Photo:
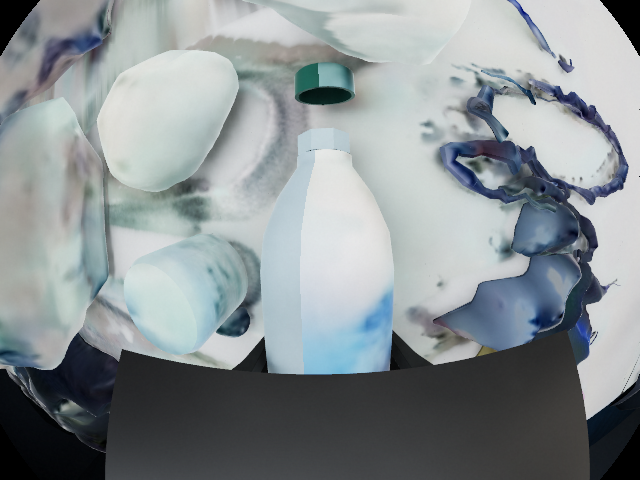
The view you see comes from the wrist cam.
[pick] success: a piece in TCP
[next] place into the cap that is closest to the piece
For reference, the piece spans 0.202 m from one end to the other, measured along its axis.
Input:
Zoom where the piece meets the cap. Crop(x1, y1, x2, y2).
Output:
crop(150, 30, 470, 350)
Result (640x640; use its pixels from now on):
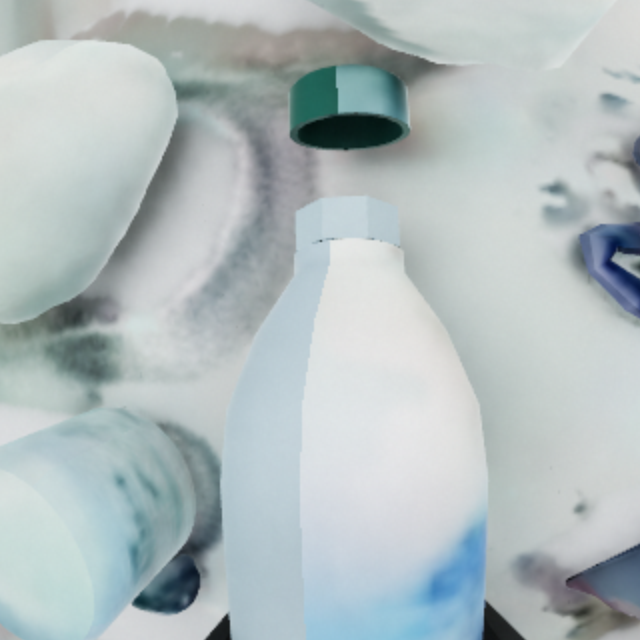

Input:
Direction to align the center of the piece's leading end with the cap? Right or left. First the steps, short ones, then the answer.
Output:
Leading end at x=347, y=216, cap at x=350, y=133
Gap along the axis ≈ 25.3 mm
Pushed straight in, it lands at x=343, y=130
Its miss has a component of 6.1 px left
Scale that way ≈ 3.58 px/mm
Offset = 6.1 / 3.58 = 1.7 mm
=> right

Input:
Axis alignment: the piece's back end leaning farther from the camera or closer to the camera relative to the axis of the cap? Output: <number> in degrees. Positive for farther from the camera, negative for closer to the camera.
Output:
-12

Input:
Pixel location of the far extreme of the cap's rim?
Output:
x=350, y=149

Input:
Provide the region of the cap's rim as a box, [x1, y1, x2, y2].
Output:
[296, 115, 403, 149]

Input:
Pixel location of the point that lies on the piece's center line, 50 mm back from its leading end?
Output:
x=352, y=399

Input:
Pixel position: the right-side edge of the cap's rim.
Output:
x=403, y=132

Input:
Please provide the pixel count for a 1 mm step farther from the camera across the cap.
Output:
1.1

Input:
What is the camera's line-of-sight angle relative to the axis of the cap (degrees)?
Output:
71°

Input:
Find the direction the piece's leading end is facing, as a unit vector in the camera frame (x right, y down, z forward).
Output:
[-0.02, -1.00, -0.02]

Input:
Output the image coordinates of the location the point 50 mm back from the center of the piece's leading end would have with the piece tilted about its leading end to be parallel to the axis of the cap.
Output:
x=355, y=396
